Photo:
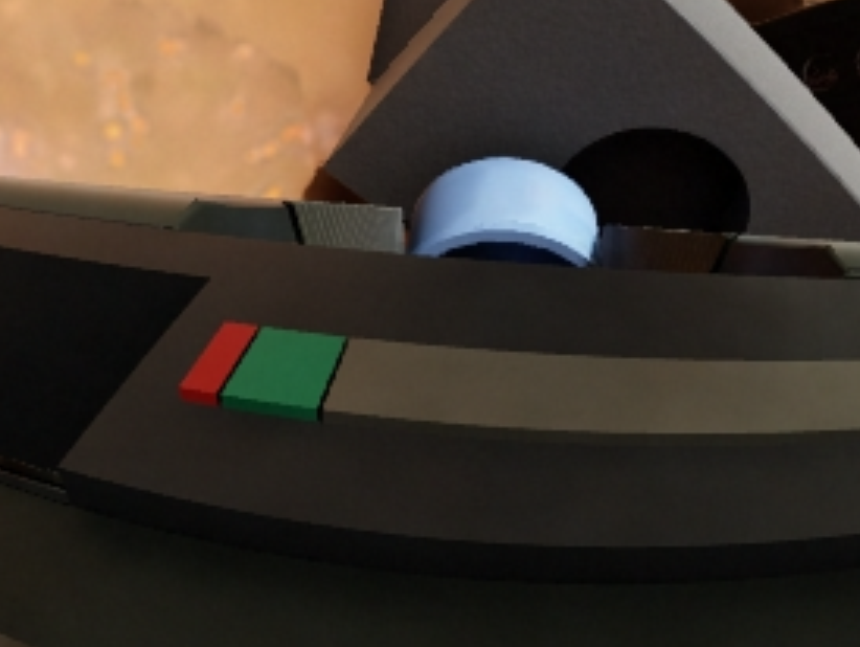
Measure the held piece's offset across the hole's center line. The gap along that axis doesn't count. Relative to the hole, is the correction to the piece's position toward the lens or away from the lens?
Toward the lens

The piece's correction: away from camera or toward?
Toward the camera.

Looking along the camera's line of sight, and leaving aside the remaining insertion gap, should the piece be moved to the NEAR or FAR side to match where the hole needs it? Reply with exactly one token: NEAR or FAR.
NEAR

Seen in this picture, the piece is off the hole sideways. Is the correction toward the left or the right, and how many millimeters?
Toward the right, 24.8 mm

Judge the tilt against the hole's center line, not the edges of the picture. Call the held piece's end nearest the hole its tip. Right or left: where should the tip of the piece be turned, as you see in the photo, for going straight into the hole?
right
